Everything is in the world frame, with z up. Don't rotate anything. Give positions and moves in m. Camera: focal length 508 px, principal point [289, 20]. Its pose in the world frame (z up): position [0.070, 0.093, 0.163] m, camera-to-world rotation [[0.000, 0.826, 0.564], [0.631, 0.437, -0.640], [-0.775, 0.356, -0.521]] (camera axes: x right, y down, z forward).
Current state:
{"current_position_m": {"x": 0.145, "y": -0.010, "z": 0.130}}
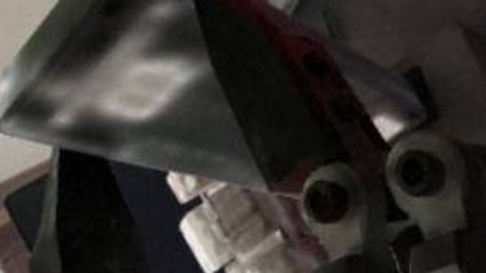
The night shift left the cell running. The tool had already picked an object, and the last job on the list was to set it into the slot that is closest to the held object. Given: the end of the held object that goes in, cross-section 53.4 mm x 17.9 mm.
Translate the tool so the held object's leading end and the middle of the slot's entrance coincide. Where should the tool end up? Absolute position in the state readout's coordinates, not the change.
{"x": 0.146, "y": -0.012, "z": 0.125}
